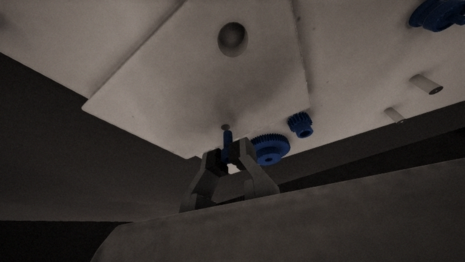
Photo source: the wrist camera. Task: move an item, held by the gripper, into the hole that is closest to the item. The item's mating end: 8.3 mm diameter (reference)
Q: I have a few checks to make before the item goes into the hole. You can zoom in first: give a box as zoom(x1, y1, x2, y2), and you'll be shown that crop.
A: zoom(180, 90, 280, 190)
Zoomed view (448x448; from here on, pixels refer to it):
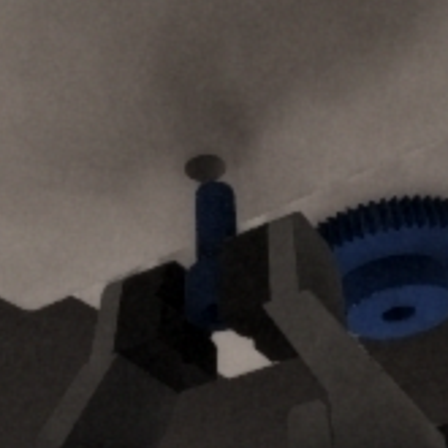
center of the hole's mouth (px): (205, 169)
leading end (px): (215, 193)
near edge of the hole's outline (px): (204, 155)
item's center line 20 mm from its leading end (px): (219, 273)
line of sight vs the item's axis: 48°

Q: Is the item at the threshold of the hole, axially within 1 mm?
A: no
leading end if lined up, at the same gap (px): (207, 194)
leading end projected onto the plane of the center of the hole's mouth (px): (213, 168)
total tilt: 4°
